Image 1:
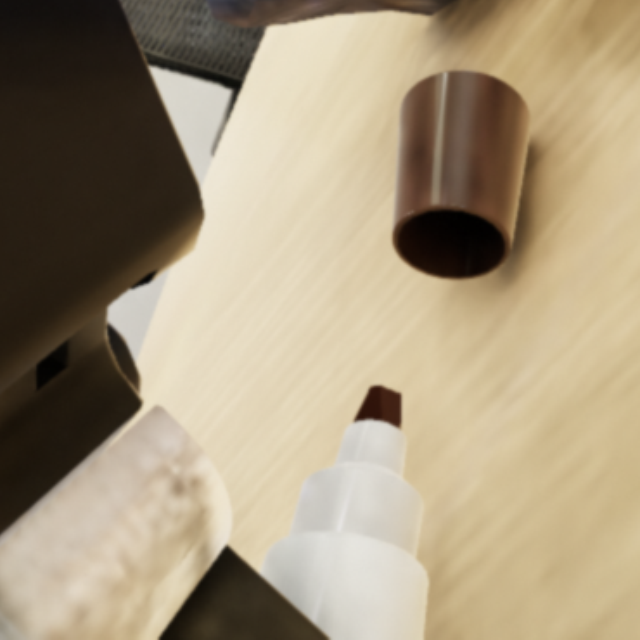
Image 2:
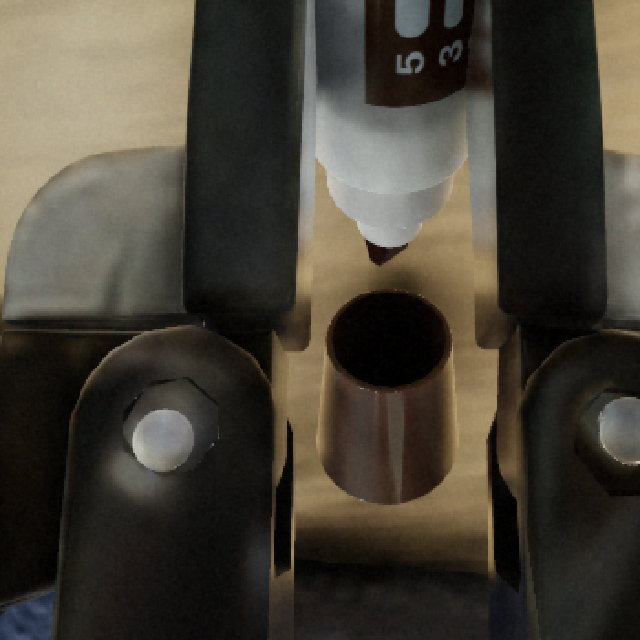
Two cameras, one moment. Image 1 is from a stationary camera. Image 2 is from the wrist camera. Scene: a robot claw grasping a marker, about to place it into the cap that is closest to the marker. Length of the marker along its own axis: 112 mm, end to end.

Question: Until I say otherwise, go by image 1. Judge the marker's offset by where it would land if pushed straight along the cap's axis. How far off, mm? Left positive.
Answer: 5 mm

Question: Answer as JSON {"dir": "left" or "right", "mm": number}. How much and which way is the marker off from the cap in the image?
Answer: {"dir": "left", "mm": 5}

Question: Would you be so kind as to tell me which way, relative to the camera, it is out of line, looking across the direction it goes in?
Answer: Toward the camera

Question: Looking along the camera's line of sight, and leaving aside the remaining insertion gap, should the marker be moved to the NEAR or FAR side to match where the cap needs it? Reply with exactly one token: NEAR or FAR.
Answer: FAR

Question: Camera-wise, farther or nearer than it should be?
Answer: Nearer

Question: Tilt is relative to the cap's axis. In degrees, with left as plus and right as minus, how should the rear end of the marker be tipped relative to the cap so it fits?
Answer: -3.2°
